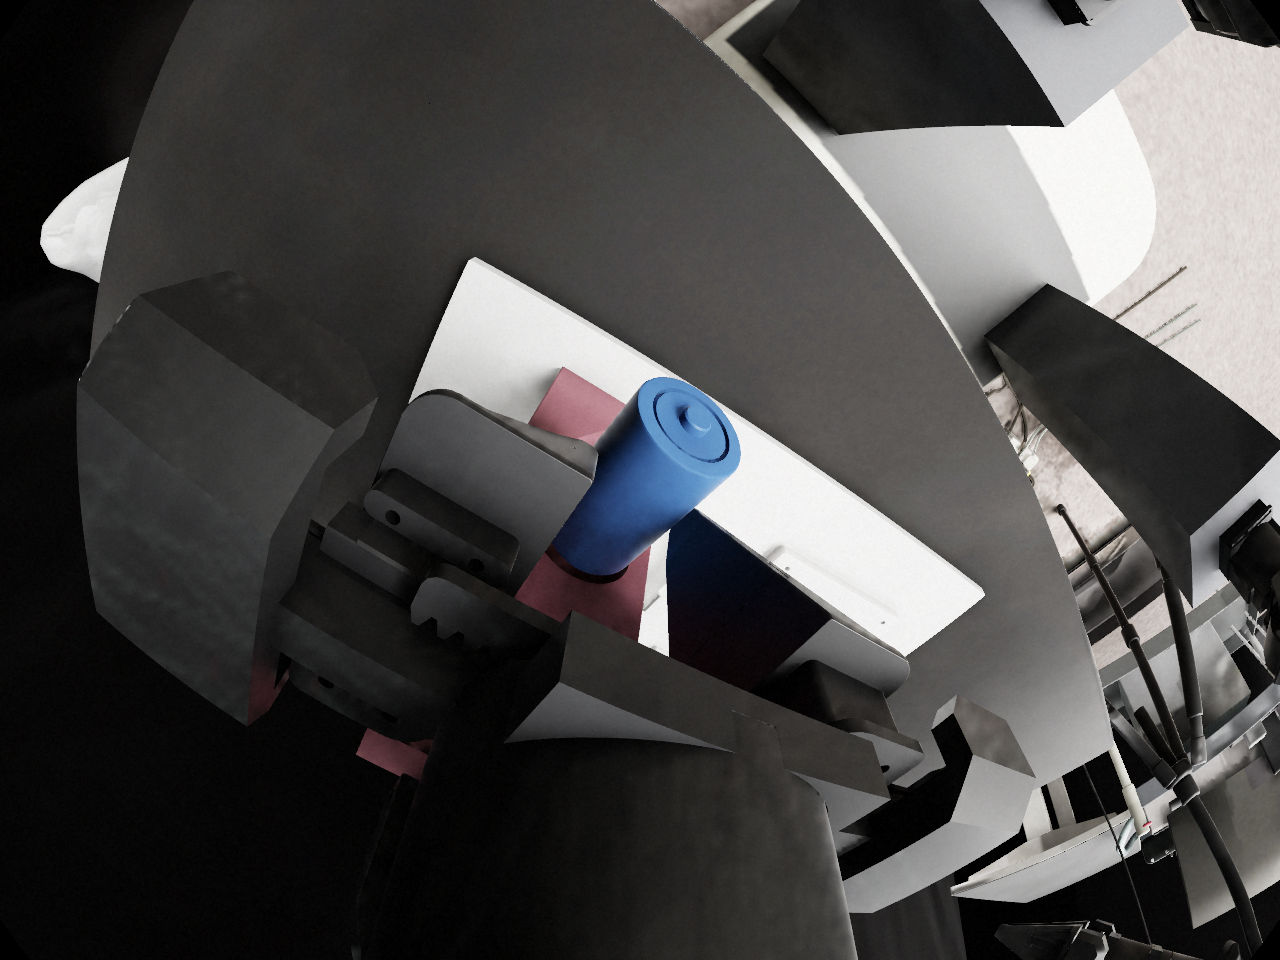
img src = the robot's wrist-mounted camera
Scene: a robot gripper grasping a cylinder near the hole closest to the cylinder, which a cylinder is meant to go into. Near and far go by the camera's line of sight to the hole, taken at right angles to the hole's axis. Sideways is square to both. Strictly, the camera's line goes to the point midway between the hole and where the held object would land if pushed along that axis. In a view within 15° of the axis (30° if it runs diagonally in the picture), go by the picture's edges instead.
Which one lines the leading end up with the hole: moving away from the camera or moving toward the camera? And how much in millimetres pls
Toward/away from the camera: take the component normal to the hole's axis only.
toward, 0.4 mm
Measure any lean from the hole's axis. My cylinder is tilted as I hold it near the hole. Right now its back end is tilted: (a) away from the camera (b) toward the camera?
b
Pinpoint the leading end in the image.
(590, 530)
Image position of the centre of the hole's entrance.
(583, 538)
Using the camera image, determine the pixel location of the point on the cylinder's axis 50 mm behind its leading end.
(676, 441)
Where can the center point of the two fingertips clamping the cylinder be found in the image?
(637, 488)
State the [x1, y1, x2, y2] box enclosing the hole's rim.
[534, 496, 629, 583]
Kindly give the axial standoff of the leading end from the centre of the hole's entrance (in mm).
4.1 mm
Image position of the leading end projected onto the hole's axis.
(589, 530)
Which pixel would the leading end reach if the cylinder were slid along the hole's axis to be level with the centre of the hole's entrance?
(584, 537)
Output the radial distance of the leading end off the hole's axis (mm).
0.5 mm
